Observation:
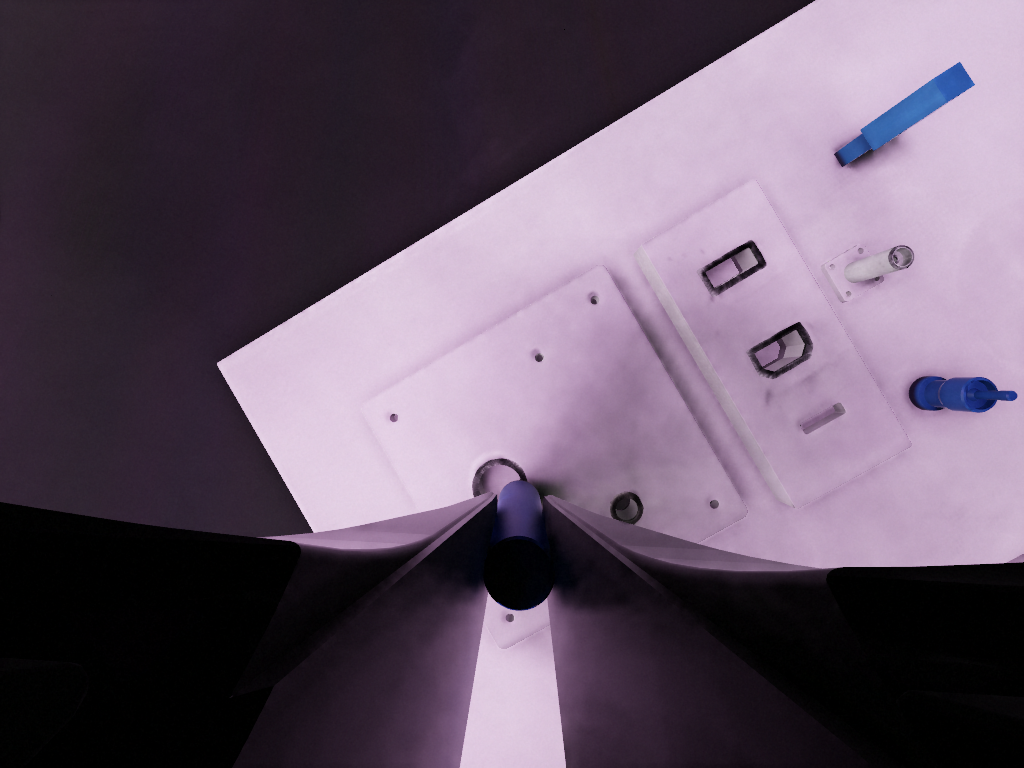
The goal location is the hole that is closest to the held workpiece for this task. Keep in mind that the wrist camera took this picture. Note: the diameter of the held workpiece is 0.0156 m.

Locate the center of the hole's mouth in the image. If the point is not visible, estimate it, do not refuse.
(500, 486)
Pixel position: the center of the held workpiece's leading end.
(519, 500)
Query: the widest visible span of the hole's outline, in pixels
44
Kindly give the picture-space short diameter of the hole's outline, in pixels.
43
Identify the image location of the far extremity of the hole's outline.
(498, 508)
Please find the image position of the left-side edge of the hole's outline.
(478, 484)
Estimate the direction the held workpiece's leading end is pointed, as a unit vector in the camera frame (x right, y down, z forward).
[0.03, 0.06, 1.00]
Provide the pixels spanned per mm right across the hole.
2.6
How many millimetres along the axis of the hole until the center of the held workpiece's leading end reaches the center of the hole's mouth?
3 mm
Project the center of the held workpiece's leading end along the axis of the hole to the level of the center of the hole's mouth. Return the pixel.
(519, 497)
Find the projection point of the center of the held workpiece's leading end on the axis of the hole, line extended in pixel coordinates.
(499, 489)
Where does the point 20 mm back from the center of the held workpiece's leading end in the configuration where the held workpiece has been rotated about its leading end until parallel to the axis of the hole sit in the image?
(519, 526)
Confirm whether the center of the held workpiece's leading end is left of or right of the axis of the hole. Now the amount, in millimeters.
8 mm right
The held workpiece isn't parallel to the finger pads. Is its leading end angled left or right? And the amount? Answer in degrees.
0°
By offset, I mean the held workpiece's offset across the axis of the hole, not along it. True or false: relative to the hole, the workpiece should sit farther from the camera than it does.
False
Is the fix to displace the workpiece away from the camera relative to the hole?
No
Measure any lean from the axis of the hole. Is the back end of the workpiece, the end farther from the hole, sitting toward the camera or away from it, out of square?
Toward the camera
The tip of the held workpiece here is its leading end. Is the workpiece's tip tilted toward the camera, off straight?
No.
